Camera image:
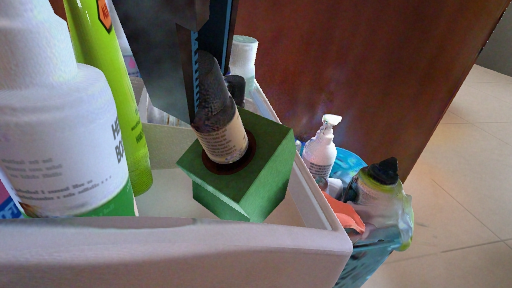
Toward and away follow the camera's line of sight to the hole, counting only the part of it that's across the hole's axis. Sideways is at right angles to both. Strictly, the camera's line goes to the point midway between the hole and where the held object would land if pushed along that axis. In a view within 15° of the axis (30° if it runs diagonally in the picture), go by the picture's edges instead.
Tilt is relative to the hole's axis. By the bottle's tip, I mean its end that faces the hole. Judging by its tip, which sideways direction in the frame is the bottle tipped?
Left
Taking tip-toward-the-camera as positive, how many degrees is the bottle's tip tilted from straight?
-3 degrees
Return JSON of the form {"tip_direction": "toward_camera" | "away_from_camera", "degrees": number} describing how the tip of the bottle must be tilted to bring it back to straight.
{"tip_direction": "toward_camera", "degrees": 3}
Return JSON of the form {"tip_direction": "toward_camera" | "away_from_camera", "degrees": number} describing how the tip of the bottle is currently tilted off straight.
{"tip_direction": "away_from_camera", "degrees": 3}
